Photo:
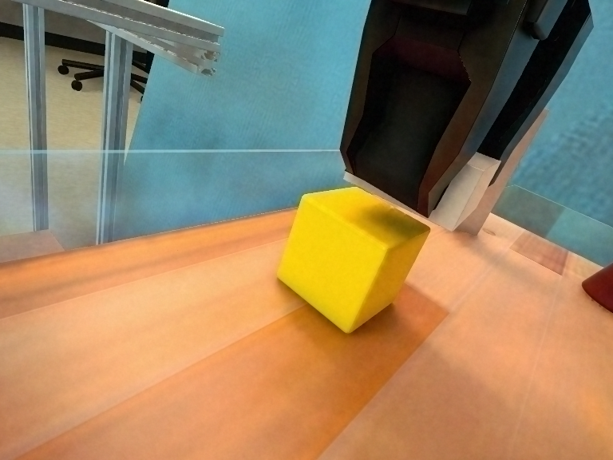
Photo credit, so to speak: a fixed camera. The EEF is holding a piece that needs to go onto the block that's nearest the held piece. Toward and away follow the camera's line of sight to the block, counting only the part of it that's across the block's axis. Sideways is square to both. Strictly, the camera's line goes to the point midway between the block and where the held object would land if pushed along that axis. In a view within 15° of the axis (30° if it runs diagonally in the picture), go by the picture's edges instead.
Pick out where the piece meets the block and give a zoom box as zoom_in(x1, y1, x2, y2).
zoom_in(250, 80, 610, 440)
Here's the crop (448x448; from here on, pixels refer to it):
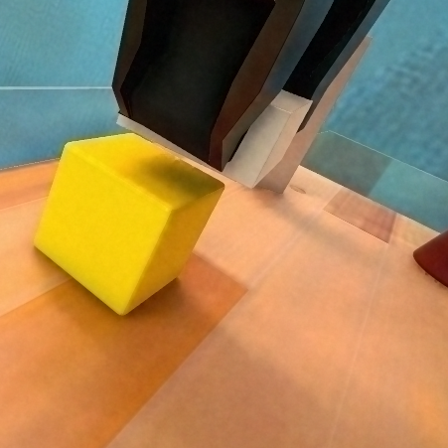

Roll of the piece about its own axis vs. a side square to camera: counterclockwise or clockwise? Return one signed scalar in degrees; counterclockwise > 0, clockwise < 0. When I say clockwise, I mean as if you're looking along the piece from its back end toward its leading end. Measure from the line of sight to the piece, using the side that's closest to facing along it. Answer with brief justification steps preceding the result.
Across its leading end, its midline runs from (145, 116) to (268, 173)
Square to the camera, that would run from (140, 118) to (269, 169)
So it's rolled about 13° clockwise
Answer: -13

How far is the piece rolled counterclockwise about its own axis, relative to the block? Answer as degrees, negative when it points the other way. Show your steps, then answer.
Across its leading end, its midline runs from (145, 116) to (268, 173)
Matched to the block, that would run from (148, 116) to (266, 174)
So it's rolled about 5° counterclockwise
Answer: 5

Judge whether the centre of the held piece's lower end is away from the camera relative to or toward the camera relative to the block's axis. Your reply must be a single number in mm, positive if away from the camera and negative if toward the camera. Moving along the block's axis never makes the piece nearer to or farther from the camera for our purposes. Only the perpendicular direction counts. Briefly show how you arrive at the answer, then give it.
Leading end at (202, 143), block at (149, 163)
Gap along the axis ≈ 9.6 mm
Pushed straight on, it lands at (184, 181)
Its miss has a component of 2.9 px toward the camera
Scale that way ≈ 1.46 px/mm
Offset = 2.9 / 1.46 = 2.0 mm
Answer: -2.0

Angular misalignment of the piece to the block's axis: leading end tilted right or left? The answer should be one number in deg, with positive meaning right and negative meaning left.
1

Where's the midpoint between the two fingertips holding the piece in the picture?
(206, 138)

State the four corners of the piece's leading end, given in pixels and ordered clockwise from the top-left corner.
(115, 123), (169, 111), (281, 160), (251, 189)

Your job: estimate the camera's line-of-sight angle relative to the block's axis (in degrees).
71

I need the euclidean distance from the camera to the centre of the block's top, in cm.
10.5 cm

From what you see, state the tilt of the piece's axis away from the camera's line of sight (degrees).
75

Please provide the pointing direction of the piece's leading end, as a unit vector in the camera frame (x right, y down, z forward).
[-0.27, 0.86, 0.43]
